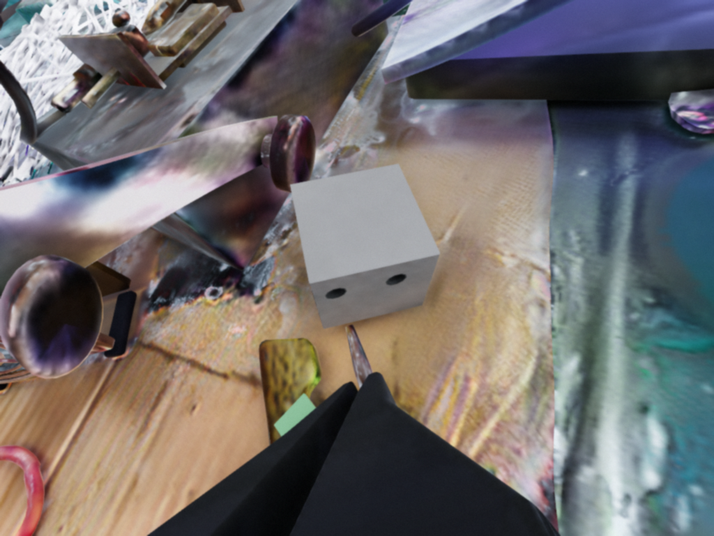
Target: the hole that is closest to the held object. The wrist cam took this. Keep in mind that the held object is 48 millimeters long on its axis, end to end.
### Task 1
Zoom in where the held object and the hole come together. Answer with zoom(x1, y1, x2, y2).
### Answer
zoom(240, 250, 410, 420)
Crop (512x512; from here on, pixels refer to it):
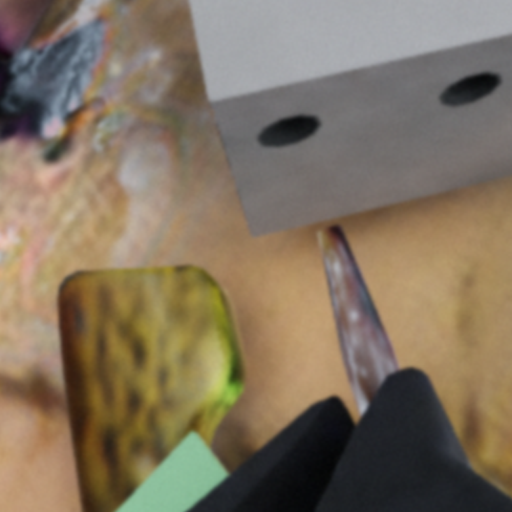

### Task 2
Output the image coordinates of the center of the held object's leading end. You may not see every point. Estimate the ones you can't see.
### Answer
[329, 228]

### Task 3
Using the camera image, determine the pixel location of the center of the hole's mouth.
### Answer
[289, 131]

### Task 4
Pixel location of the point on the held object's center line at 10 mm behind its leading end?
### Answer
[355, 315]

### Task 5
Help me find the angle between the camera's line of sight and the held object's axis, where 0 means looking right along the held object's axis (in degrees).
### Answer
71

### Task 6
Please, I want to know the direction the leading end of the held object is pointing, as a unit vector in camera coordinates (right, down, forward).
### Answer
[-0.29, -0.83, 0.47]

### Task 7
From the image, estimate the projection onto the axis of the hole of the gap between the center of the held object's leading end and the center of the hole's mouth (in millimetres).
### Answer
13.9

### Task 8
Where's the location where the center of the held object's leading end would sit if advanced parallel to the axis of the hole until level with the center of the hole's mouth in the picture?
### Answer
[302, 120]

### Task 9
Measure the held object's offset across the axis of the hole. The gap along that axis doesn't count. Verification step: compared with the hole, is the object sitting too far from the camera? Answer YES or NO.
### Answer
NO

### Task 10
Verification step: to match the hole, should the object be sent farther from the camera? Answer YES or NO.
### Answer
YES

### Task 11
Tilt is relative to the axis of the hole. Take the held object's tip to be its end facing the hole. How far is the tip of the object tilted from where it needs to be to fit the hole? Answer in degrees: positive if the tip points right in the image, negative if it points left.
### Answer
-3°

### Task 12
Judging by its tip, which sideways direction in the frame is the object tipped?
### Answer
Left

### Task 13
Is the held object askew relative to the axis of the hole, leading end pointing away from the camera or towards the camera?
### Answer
towards

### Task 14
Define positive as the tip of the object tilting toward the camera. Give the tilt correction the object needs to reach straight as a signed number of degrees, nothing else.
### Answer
-3

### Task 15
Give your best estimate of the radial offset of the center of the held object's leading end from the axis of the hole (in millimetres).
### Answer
2.7
